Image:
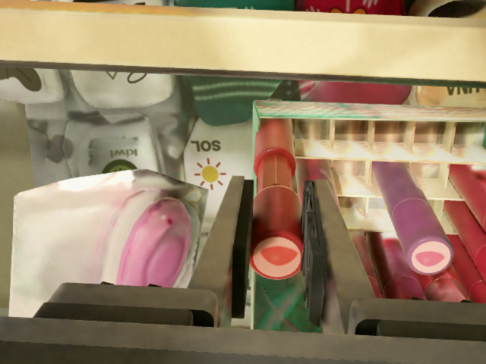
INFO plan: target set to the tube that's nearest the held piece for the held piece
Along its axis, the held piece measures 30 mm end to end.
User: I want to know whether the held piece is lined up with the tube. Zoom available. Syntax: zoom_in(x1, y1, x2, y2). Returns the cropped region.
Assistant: zoom_in(210, 160, 340, 290)
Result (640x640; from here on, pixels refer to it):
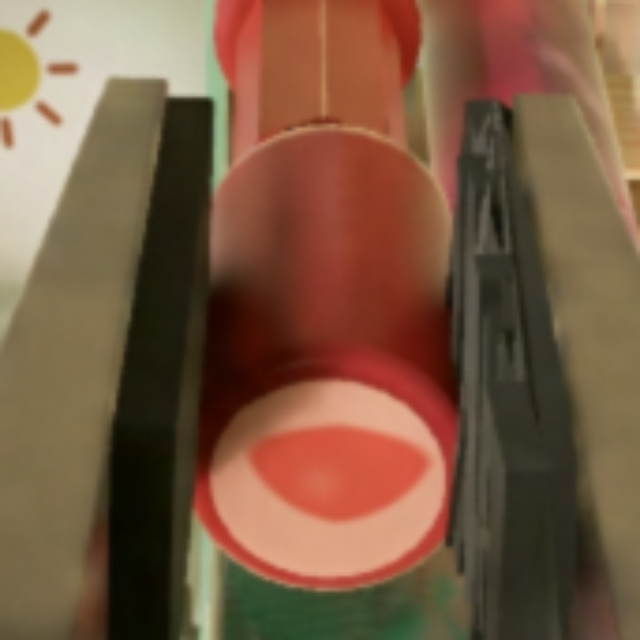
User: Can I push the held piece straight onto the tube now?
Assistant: Not yet. Move the held piece 2.2 mm away from the camera. Then guide it straight on.
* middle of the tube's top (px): x=321, y=196
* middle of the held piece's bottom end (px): x=328, y=233
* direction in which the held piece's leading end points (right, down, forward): [0.06, -0.44, 0.90]
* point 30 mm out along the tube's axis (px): x=325, y=426
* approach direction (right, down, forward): [0.04, -0.45, 0.89]
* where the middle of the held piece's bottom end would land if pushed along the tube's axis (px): x=327, y=168
